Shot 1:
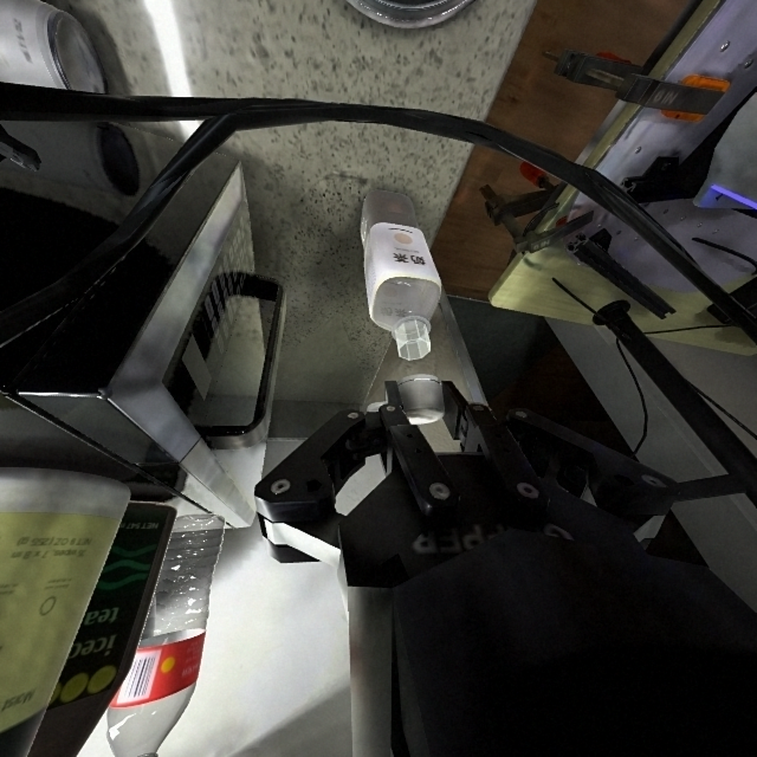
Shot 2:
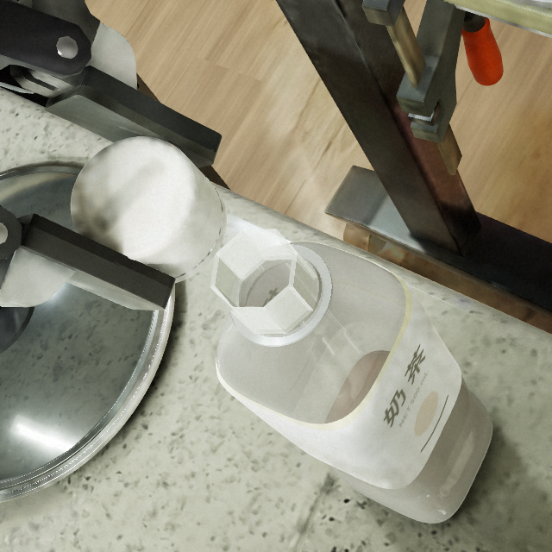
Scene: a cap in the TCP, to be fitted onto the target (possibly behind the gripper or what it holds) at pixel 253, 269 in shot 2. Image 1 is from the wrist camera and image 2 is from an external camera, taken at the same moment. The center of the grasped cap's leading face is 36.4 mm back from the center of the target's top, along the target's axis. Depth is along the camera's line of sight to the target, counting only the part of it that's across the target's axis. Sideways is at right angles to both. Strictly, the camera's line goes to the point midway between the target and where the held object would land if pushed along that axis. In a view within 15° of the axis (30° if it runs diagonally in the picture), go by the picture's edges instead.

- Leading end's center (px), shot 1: (417, 384)
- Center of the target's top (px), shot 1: (414, 349)
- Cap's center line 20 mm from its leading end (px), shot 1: (420, 413)
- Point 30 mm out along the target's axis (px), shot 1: (421, 382)
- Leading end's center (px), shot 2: (166, 226)
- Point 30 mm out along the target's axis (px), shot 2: (211, 223)
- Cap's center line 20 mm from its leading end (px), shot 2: (137, 198)
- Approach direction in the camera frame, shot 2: [0.33, 0.38, 0.86]
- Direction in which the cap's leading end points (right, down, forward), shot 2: [0.23, 0.28, 0.93]
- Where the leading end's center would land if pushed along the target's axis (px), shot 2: (221, 281)
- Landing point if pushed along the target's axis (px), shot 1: (408, 343)
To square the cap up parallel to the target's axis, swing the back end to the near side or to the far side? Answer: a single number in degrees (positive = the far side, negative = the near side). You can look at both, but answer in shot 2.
9.1
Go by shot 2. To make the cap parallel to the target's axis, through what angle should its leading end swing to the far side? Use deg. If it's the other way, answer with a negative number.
-9.1
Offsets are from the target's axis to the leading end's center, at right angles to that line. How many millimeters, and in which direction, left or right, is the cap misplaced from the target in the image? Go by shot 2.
8.7 mm, left
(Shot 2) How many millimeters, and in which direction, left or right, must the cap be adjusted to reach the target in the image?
8.7 mm, right
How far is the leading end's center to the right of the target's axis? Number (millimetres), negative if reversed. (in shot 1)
-3.1
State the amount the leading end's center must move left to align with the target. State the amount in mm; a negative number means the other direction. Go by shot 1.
-3.1
